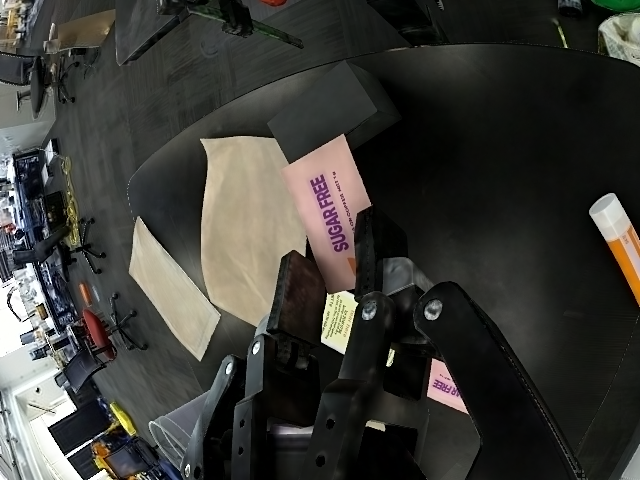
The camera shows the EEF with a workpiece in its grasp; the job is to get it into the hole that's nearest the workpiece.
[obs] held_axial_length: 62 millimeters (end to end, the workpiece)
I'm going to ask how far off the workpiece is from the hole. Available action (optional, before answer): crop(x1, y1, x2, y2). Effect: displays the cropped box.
crop(210, 90, 430, 310)
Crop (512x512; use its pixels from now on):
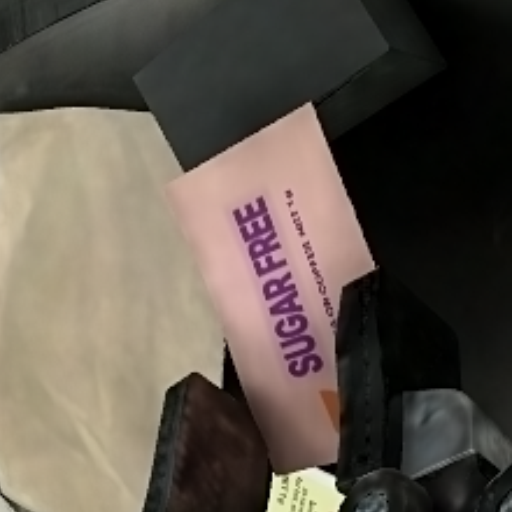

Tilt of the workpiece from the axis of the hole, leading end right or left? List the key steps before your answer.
Leading end at [233, 144]
50 mm back along its center line: [331, 402]
If it were straight, that would be at [364, 387]
The difference has a component of 35.8 px left
At about 5.58 px/mm, that's 35.8 / 5.58 = 6.4 mm
Its back end leans asin(6.4 / 50) = 7° that way, so its leading end points right
So: right

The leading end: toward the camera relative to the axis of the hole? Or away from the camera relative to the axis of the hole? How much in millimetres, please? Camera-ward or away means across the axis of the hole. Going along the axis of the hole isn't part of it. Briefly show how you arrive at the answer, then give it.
Leading end at [233, 144], hole at [292, 122]
Gap along the axis ≈ 4.5 mm
Pushed straight in, it lands at [222, 124]
Its miss has a component of 32.3 px toward the camera
Scale that way ≈ 1.27 px/mm
Offset = 32.3 / 1.27 = 25.4 mm
So: toward, 25.4 mm

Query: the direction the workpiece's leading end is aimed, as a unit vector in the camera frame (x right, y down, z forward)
[-0.35, -0.94, 0.02]
